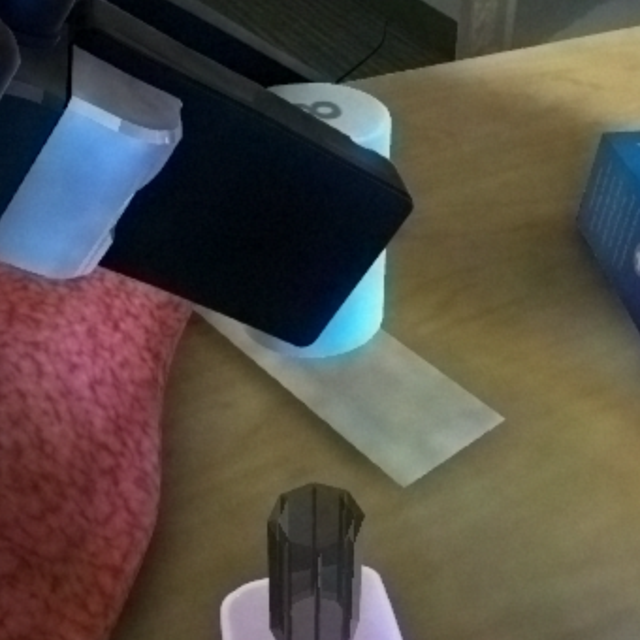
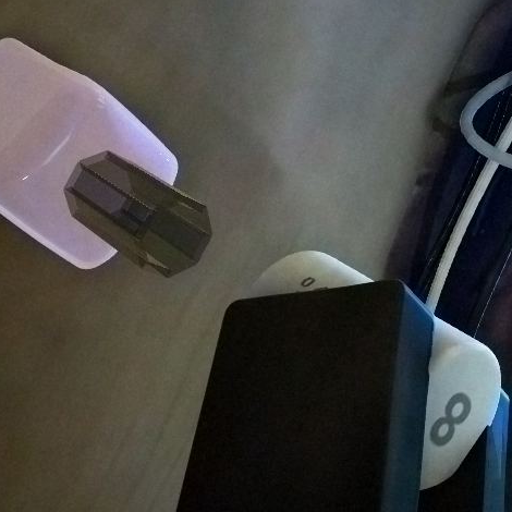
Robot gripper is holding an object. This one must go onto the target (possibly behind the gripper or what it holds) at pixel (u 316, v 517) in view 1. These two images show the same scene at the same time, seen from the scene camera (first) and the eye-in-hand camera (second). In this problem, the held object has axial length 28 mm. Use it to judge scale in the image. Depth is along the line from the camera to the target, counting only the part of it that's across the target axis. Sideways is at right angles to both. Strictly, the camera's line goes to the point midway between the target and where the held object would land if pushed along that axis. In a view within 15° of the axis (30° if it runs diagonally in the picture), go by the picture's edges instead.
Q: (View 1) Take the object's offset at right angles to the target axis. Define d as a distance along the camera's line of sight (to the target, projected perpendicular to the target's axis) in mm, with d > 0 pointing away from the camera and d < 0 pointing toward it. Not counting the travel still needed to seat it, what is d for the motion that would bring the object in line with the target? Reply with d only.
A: -3.3

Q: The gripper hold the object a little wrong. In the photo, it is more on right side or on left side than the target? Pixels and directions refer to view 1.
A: Left side
